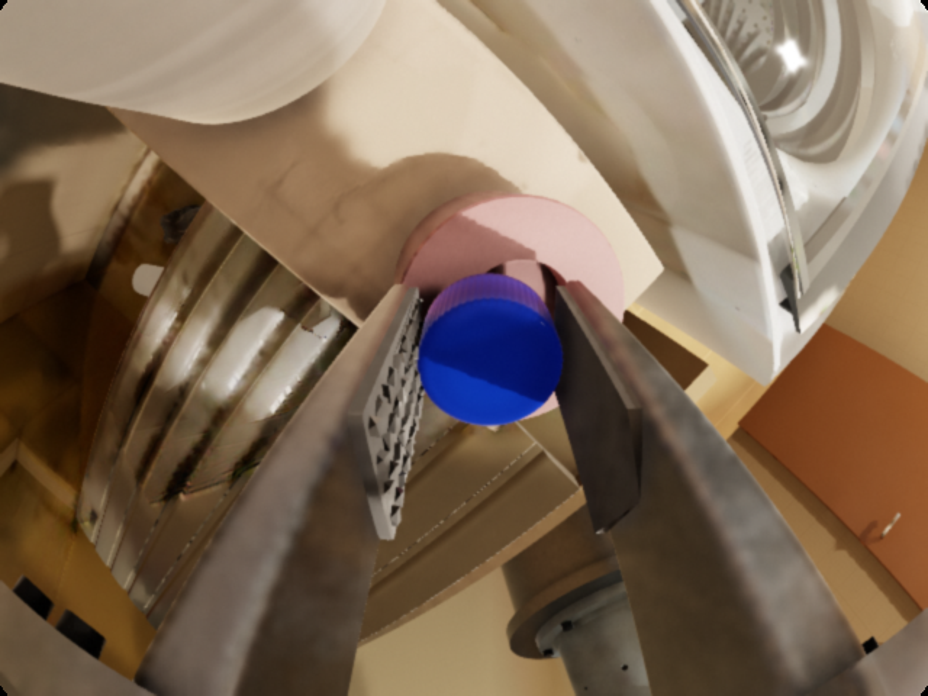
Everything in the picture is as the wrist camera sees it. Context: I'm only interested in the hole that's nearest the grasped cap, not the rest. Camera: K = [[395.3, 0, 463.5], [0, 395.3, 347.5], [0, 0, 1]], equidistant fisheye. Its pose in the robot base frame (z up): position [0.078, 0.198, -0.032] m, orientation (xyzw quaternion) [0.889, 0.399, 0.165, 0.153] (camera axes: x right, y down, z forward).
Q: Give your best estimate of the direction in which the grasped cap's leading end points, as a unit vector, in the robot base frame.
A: [0.07, 0.20, -0.98]
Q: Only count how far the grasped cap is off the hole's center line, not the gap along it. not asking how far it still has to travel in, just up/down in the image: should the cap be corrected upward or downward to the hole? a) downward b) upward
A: b
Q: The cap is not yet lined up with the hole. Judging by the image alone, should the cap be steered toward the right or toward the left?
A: Toward the right
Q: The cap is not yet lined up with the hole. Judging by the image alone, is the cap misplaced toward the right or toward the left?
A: Toward the left
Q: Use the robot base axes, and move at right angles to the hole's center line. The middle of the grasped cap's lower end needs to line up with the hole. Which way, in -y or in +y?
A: +y
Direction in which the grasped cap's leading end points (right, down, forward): [0.03, -0.47, 0.88]
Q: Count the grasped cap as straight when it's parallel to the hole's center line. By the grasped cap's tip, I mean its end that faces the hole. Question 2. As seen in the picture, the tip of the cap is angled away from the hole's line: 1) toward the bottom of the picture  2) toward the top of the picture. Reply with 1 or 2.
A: 2
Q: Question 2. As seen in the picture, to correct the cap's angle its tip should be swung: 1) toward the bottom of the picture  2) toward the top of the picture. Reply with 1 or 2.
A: 1
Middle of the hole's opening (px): (519, 319)
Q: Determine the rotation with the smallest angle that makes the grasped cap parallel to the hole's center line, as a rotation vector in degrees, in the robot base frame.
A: [-11, 4, 0]
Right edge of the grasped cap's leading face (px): (551, 336)
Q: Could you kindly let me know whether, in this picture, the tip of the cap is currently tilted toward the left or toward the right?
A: The tip is tilted toward the right.
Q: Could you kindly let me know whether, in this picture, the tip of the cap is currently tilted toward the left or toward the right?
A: The tip is tilted toward the right.
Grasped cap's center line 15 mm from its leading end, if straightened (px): (504, 361)
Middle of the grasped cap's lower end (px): (488, 334)
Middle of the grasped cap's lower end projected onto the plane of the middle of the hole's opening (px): (482, 325)
